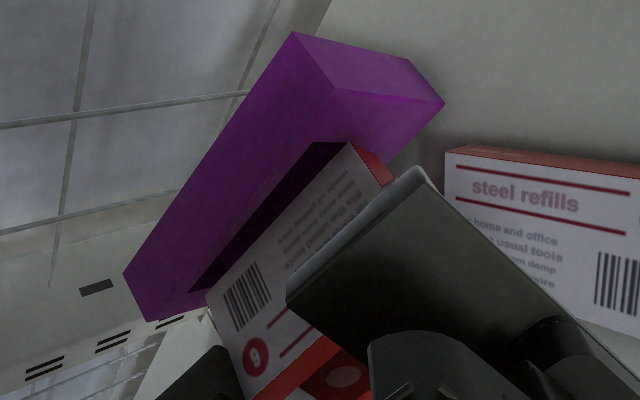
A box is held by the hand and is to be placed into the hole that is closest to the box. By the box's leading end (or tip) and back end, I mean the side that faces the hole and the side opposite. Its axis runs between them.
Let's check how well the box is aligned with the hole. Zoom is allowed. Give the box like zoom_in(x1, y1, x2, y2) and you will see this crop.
zoom_in(160, 70, 460, 370)
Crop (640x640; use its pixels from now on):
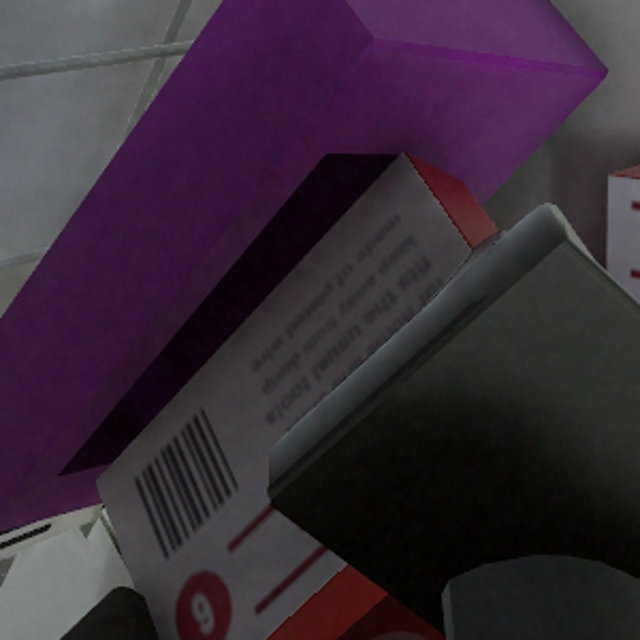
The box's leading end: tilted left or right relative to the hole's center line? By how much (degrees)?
4° right
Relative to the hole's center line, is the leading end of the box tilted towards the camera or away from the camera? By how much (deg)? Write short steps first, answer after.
If it were straight, the box would be seen about 70° from end-on
It's seen about 55° from end-on
Its back end leans 70 - 55 = 15° towards the camera, so its leading end points away from the camera
Final answer: 15° away
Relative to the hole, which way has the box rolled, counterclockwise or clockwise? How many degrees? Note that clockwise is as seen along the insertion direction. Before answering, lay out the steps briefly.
Across its leading end, its midline runs from (129, 486) to (434, 165)
Matched to the hole, that would run from (160, 488) to (404, 154)
So it's rolled about 10° clockwise
Final answer: 10° clockwise
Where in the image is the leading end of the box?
(270, 336)
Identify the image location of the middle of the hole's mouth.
(220, 327)
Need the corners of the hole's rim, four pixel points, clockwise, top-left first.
(325, 153), (409, 154), (141, 456), (56, 477)
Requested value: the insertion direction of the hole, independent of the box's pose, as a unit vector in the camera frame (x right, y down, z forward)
[-0.53, -0.77, 0.35]
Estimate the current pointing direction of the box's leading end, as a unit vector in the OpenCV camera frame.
[-0.41, -0.70, 0.58]
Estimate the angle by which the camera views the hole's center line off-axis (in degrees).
68
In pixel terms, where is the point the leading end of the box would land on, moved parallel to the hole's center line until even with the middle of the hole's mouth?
(252, 308)
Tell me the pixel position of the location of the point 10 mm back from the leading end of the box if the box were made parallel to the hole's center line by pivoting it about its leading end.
(308, 396)
